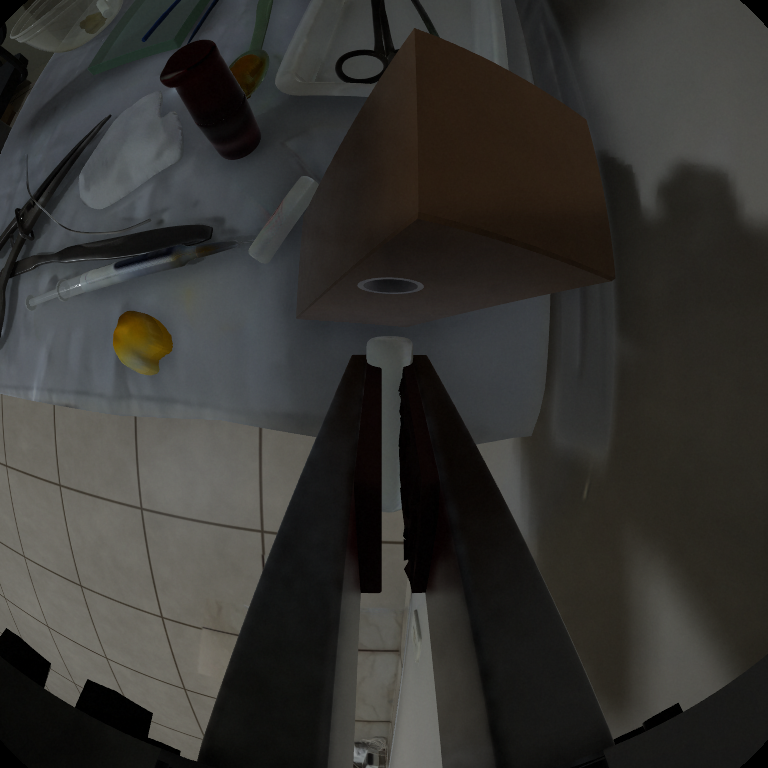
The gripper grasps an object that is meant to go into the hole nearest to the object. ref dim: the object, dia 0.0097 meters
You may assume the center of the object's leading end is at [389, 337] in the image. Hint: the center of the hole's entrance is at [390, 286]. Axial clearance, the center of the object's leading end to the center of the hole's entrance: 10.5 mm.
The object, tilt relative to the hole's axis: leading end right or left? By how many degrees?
1 degree left
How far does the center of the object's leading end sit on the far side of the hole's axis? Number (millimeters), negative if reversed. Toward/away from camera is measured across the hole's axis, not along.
2.0
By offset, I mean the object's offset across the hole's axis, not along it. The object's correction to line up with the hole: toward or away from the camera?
Toward
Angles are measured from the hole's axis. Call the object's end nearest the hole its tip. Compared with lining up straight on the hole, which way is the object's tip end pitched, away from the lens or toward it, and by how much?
Toward the lens, 12°
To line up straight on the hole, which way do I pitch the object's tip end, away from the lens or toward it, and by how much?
Away from the lens, 12°
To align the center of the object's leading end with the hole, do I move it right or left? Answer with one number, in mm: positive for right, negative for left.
-0.1
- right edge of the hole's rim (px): [417, 287]
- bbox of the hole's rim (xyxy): [363, 279, 417, 292]
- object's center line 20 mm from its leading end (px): [389, 428]
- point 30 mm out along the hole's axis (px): [387, 433]
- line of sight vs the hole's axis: 76 degrees
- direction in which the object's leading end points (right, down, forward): [0.00, -0.97, -0.23]
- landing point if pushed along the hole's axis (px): [391, 288]
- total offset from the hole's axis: 2.0 mm
